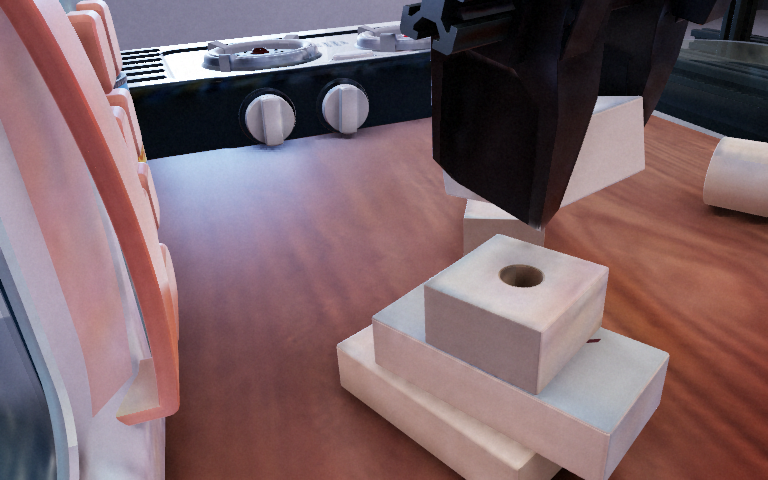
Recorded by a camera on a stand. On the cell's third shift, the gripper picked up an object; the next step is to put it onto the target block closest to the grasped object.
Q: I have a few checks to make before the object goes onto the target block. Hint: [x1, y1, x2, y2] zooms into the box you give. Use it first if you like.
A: [320, 90, 660, 430]
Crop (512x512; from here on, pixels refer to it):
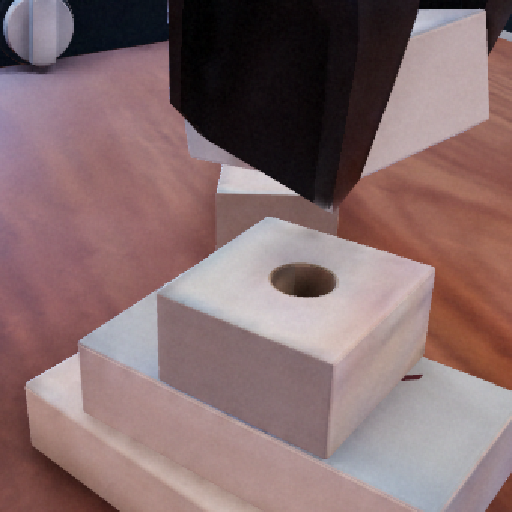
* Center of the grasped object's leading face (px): [334, 139]
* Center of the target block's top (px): [296, 278]
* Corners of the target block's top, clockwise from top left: [153, 291], [267, 214], [438, 266], [335, 365]
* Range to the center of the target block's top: 13.2 cm
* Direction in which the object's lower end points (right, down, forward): [0.18, 0.92, 0.34]
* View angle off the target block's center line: 59 degrees
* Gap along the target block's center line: 0.0182 m
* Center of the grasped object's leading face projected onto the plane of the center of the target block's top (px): [326, 250]

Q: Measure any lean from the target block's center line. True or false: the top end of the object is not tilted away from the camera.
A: False

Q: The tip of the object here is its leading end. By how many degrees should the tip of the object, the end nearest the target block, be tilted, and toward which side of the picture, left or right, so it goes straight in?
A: 9° to the left

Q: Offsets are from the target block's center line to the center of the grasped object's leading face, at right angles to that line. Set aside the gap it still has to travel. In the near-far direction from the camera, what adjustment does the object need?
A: Move it nearer the camera.

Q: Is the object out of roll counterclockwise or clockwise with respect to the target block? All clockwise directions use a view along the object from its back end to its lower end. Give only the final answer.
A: Clockwise

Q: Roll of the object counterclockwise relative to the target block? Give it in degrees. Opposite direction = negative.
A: -13
